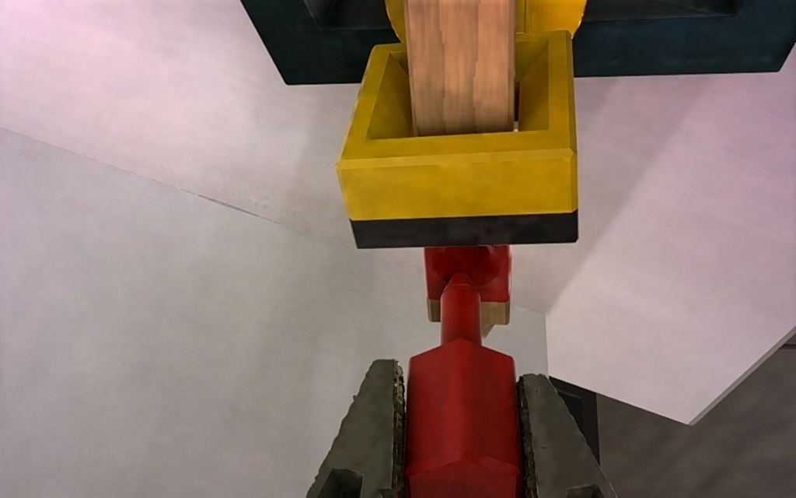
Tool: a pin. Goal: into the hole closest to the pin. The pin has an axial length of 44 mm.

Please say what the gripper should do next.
Swing the pin's back end 5° left, pivoting on its leading end. Shift the pin 1 mm right and 2 mm toward the camera. Then slide it straight in.
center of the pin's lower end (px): (460, 278)
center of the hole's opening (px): (466, 262)
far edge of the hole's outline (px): (463, 285)
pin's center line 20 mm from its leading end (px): (461, 363)
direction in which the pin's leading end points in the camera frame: [0.05, -0.68, 0.73]
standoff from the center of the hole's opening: 2 mm
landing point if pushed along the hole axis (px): (461, 269)
